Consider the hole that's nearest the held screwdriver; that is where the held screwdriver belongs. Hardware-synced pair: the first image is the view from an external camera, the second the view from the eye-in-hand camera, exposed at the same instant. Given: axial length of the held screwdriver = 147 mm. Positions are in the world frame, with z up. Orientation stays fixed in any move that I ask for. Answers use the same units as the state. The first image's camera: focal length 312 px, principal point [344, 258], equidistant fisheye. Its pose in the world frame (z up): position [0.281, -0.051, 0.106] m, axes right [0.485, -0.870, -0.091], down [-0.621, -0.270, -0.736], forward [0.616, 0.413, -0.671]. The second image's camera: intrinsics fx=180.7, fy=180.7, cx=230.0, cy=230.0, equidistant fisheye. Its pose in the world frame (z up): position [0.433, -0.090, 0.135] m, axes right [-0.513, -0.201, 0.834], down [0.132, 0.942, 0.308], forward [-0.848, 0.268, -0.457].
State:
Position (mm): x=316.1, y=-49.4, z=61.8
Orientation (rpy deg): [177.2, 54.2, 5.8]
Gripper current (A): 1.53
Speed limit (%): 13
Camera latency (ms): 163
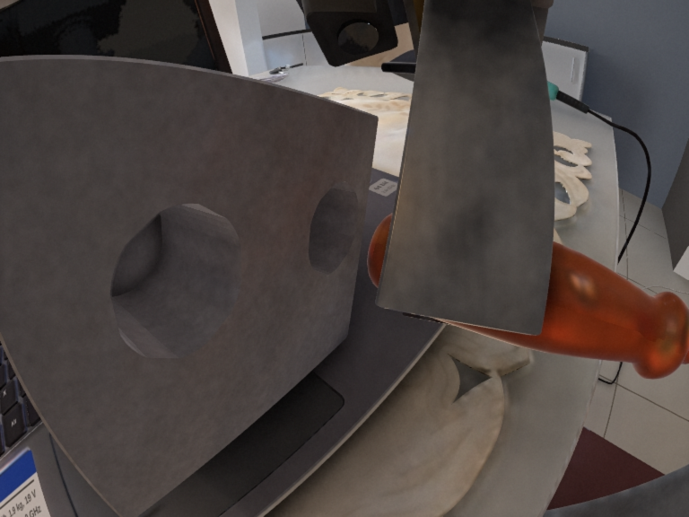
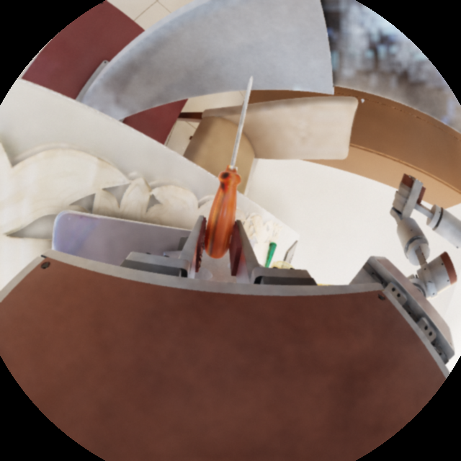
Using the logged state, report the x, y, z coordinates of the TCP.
x=316.1, y=-49.4, z=61.8
